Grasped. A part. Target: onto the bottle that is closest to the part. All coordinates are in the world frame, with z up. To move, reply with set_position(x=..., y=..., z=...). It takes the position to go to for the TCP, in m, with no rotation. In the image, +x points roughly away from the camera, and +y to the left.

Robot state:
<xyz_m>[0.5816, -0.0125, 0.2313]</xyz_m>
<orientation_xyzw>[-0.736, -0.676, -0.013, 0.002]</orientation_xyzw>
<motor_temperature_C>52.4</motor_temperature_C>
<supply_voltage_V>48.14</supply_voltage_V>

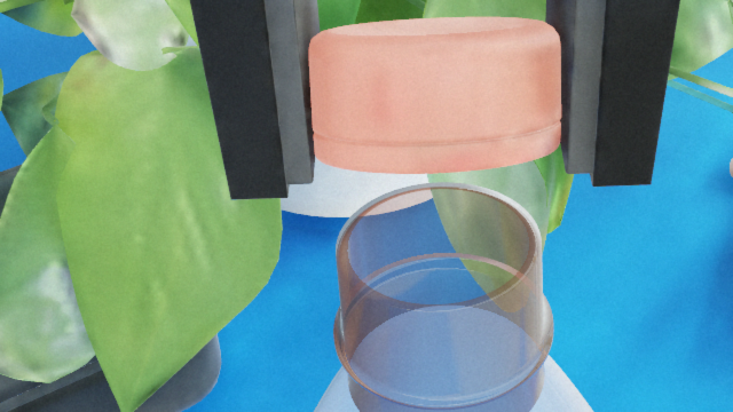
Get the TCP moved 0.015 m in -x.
set_position(x=0.5666, y=-0.0125, z=0.2313)
